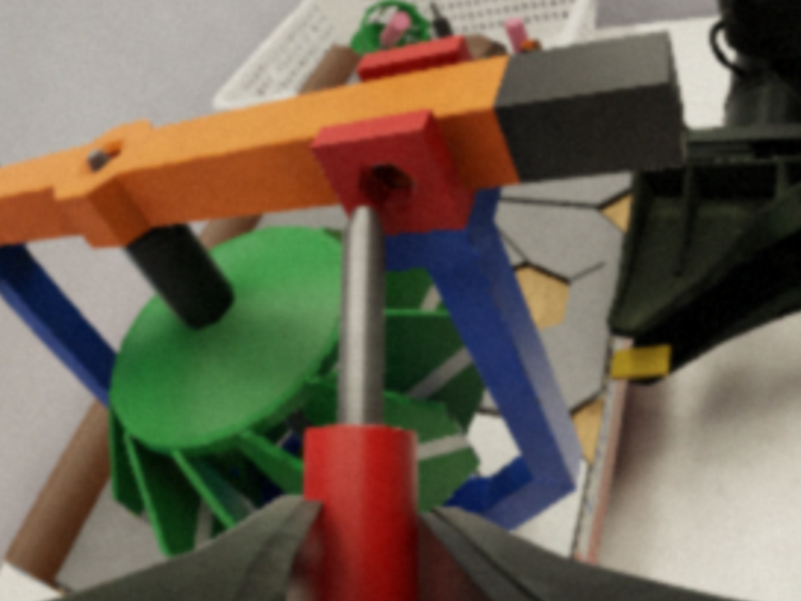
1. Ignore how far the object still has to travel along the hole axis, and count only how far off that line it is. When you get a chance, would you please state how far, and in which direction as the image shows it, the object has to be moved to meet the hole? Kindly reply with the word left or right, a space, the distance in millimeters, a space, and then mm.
right 1.6 mm

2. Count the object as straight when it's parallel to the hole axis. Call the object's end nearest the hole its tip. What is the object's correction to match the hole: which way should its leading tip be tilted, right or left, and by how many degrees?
Right, 20 degrees

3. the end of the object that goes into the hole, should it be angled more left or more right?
right

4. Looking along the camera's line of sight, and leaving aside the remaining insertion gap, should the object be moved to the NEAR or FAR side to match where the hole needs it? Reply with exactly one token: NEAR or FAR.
NEAR

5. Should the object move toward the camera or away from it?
toward

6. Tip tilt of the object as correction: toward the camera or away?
As correction, the tip should be tilted 14° away from the camera.

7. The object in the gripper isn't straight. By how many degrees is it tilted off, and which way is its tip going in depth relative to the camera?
14°, tip toward the camera

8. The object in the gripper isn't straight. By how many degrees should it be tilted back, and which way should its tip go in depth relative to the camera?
14°, tip away from the camera
